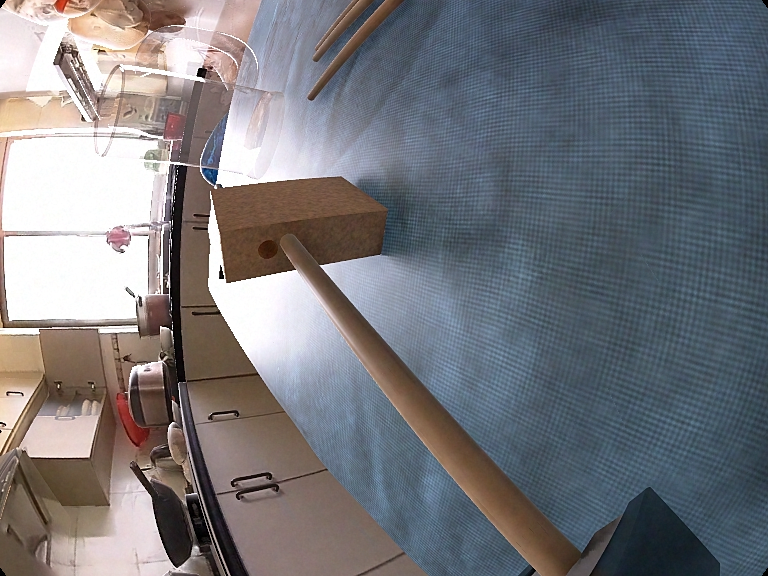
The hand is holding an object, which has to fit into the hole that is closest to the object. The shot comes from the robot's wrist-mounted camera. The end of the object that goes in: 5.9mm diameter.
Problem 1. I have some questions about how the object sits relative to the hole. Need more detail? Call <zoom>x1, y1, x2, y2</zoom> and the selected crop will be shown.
<zoom>230, 180, 340, 290</zoom>
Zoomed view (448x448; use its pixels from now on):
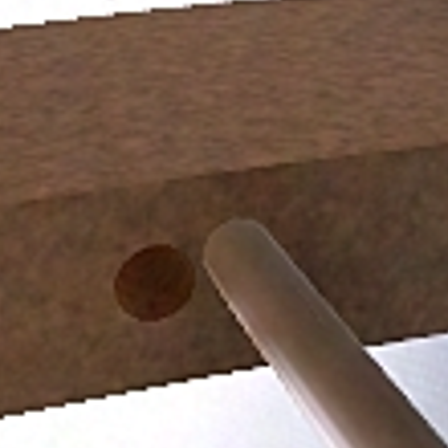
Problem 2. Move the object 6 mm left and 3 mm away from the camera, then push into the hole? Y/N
No. Tilt the object's rear end 2° left and 2° toward the camera, pivoting on its leading end. Then make that move, and slide it straight in.
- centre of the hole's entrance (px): [155, 283]
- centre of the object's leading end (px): [233, 247]
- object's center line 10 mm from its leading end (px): [283, 313]
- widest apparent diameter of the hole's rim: 85 px
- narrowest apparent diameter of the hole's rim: 72 px
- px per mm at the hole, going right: 12.8
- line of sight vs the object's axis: 34°
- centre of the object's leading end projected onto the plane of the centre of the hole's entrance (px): [209, 209]
